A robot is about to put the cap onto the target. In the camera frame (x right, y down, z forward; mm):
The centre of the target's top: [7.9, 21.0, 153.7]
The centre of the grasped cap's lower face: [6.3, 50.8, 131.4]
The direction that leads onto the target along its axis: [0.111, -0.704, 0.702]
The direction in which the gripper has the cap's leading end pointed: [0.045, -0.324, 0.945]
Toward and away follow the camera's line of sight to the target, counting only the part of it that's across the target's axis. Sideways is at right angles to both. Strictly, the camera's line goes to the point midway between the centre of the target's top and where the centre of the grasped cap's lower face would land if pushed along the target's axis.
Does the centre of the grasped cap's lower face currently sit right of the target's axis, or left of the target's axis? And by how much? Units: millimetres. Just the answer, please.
Right, 2.5 mm

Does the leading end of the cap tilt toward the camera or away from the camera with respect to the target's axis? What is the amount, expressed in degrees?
Away, 26°

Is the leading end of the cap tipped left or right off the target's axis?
Left

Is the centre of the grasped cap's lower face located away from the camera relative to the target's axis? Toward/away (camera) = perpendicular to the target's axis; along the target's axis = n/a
Yes
